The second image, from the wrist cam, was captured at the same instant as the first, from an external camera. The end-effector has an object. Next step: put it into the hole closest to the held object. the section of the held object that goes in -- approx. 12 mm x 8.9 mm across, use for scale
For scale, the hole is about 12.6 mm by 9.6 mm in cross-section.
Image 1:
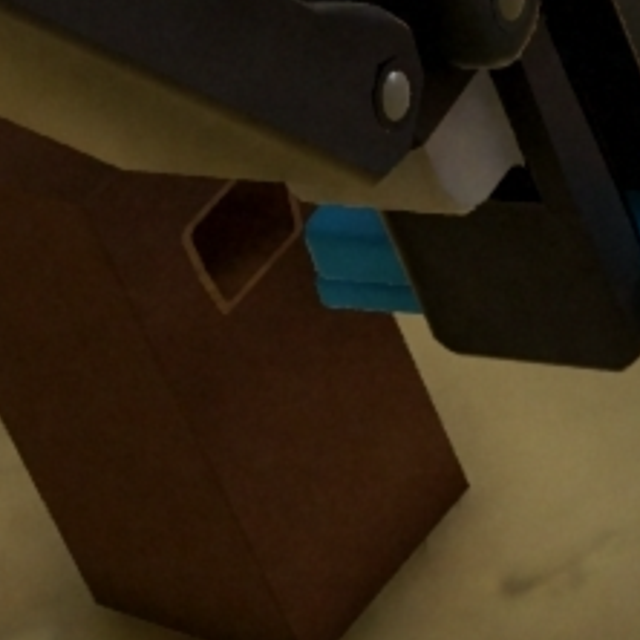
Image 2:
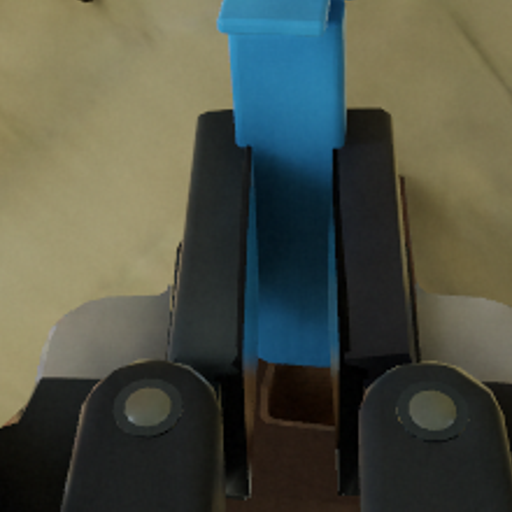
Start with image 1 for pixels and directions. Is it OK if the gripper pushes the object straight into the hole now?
No. Swing the object's tail end 8° down in the image and 7° closer to the camera, pivoting on its leading end. Roll it 6° counterclockwise, as seen from its tail end. Move the object 1 mm down in the image and 3 mm closer to the camera. Then guide it straight in.
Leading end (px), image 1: [334, 235]
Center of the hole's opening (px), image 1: [246, 227]
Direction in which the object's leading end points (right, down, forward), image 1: [-0.80, -0.06, 0.60]
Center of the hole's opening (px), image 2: [315, 393]
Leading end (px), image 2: [302, 340]
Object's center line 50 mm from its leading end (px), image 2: [288, 20]
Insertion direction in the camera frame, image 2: [-0.11, 0.80, 0.59]
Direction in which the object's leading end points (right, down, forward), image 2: [0.07, 0.81, 0.58]
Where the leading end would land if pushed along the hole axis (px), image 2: [292, 379]
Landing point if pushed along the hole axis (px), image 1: [272, 219]
